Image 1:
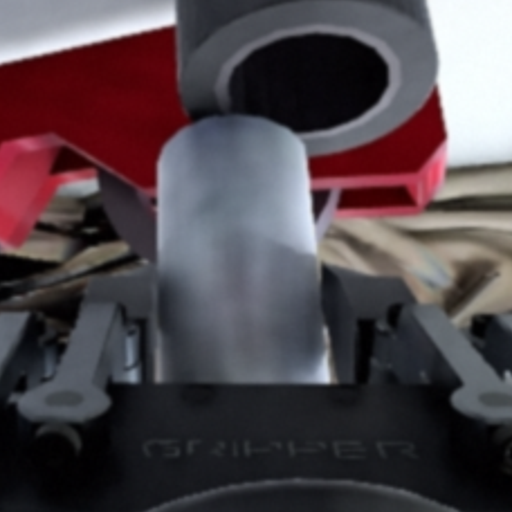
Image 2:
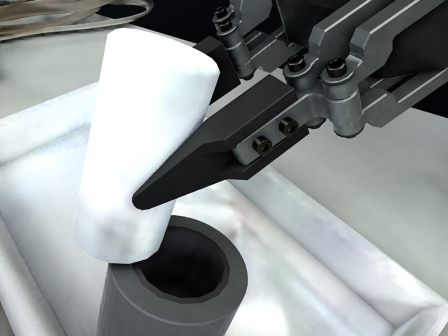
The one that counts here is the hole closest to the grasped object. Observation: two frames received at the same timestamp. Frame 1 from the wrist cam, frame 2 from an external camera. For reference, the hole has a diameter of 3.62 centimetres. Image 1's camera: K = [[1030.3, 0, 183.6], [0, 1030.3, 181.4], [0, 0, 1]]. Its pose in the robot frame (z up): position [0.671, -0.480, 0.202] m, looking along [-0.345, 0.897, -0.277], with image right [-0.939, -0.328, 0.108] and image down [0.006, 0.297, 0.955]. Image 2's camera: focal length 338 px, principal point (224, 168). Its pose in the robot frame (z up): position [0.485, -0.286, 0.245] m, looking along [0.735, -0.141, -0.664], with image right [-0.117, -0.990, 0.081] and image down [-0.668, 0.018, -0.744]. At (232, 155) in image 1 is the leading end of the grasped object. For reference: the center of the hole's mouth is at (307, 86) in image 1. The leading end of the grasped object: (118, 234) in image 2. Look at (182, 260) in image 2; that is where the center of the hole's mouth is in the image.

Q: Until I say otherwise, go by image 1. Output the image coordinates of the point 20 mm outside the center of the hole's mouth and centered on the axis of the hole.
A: (316, 160)

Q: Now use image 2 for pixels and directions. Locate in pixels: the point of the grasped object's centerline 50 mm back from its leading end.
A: (146, 127)

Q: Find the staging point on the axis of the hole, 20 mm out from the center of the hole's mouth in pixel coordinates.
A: (194, 224)

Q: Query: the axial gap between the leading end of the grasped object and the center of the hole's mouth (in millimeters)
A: 2.4 mm

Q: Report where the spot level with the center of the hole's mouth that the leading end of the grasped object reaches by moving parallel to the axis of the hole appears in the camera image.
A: (117, 238)

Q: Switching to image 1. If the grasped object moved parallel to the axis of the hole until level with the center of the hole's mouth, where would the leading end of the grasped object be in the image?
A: (231, 146)

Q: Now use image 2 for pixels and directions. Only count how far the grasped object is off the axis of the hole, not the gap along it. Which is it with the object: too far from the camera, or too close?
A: Too far from the camera, 3.7 mm.

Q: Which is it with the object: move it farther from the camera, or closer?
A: Move it closer to the camera, 3.7 mm.

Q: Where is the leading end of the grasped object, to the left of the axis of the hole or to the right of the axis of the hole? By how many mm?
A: left, 28.2 mm

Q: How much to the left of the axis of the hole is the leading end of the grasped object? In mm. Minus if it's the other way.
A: +28.2

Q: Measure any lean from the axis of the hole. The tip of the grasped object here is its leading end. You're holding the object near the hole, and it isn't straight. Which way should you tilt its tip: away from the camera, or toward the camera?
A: away

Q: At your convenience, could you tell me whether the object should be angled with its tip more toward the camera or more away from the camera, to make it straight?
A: Away

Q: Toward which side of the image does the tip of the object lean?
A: Left
